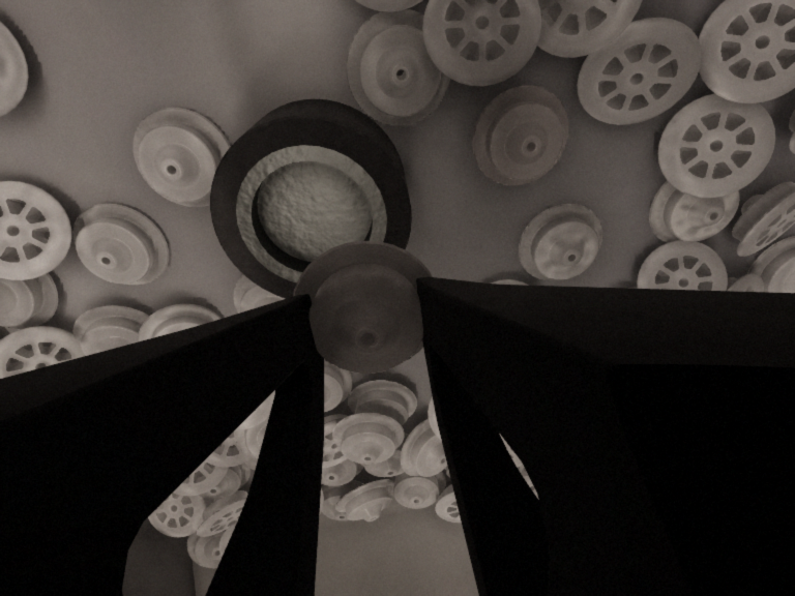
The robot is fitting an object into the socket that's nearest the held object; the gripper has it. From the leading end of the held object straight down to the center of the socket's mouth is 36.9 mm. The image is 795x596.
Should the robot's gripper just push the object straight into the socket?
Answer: No. Swing the object's rear end 5° away from the camera, pivoting on its leading end. Shift the object 14.8 mm left. Then slide it straight in.
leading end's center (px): (366, 307)
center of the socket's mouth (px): (312, 221)
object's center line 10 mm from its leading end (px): (367, 334)
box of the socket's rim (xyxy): [251, 161, 372, 274]
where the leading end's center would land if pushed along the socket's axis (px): (368, 231)
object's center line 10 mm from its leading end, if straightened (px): (366, 338)
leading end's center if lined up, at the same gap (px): (290, 296)
